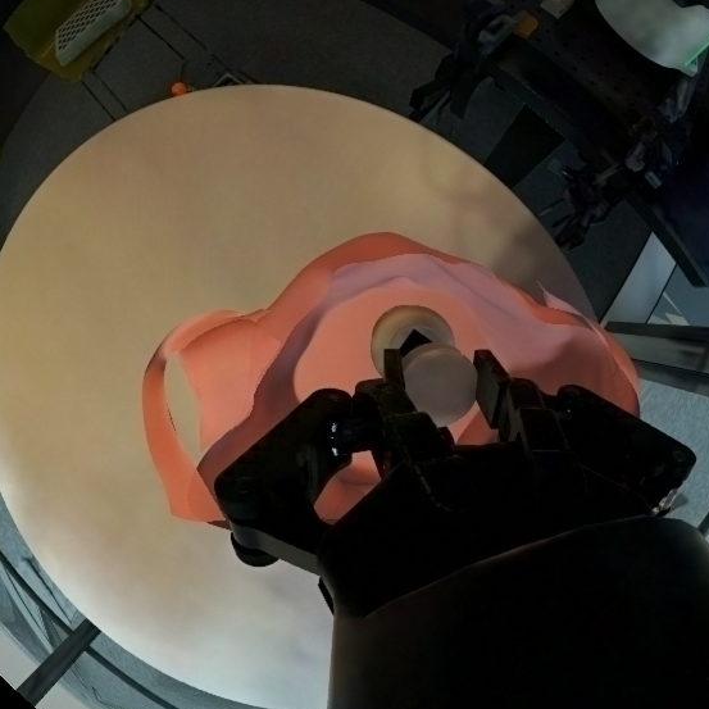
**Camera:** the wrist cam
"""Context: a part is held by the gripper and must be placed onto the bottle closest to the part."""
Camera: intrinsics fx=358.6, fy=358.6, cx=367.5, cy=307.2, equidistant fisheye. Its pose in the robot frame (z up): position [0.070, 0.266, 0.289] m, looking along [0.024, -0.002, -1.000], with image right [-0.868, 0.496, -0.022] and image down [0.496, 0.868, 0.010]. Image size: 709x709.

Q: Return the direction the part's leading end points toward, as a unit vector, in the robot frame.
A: [-0.01, -0.18, -0.98]

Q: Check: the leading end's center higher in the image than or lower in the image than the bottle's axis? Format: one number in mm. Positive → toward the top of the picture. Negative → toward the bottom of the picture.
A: -8.7

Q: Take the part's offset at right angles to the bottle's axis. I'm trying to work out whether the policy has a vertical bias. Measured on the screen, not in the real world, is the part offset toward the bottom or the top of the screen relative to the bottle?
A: Bottom

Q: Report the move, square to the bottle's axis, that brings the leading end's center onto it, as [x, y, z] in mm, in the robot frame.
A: [-1.2, -9.4, 0.0]

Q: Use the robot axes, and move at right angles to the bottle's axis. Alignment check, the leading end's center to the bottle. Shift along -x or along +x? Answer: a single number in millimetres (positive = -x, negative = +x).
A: 1.2

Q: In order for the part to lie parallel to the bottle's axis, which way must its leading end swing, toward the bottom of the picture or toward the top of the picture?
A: Down

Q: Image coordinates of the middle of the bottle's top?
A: x=418, y=353

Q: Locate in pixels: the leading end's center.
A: x=433, y=381

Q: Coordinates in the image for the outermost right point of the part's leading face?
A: x=471, y=378

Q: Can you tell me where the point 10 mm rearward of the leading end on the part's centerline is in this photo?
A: x=438, y=389

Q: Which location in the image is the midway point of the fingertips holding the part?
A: x=435, y=368

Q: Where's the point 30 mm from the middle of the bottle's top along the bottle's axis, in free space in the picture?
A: x=425, y=362

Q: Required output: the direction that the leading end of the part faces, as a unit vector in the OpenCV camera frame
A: [-0.06, -0.17, 0.98]

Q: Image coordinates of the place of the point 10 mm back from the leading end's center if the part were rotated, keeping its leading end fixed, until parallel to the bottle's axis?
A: x=436, y=385

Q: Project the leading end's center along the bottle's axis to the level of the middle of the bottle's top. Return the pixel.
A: x=423, y=368

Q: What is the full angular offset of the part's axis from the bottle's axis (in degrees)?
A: 10°
